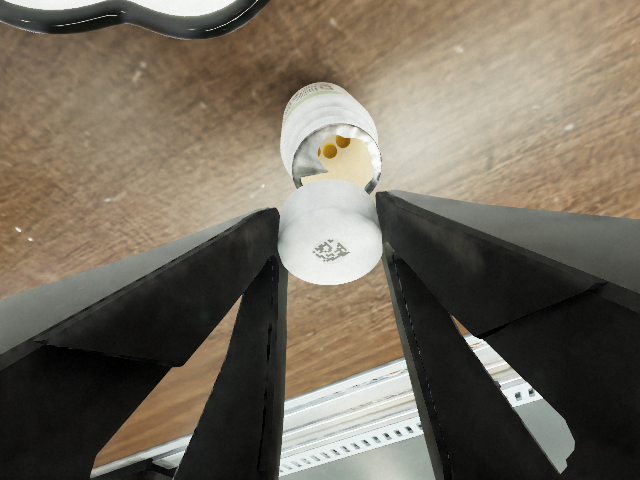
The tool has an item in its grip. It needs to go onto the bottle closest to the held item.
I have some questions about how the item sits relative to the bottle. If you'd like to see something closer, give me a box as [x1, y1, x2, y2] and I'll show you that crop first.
[210, 100, 470, 360]
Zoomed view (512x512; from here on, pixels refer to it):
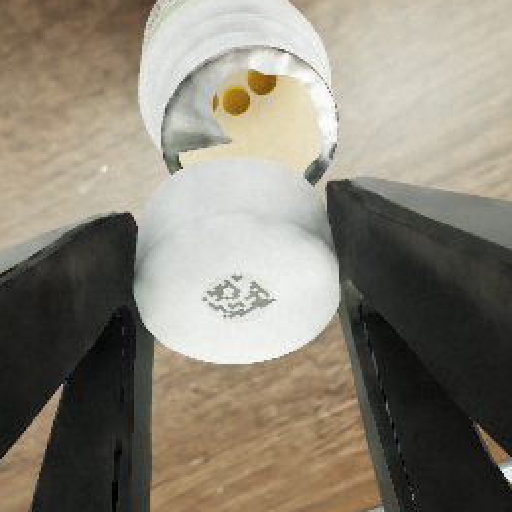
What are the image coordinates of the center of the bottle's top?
(251, 140)
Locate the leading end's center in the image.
(233, 238)
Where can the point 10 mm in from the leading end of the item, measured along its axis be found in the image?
(237, 288)
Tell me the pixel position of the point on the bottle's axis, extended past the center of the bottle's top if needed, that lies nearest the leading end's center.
(253, 147)
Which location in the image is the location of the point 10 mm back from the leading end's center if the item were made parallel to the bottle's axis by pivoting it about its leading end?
(242, 280)
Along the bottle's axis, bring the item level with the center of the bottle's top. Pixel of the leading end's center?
(232, 229)
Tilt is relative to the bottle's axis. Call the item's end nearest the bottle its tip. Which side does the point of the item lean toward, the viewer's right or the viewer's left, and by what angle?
The viewer's right, 5°
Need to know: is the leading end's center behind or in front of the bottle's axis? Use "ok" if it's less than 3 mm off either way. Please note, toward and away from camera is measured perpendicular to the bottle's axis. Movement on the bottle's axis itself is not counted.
Behind
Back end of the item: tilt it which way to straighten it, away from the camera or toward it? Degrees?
Toward the camera, 6°
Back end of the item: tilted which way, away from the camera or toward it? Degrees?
Away from the camera, 6°
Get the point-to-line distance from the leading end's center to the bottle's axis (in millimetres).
13.1
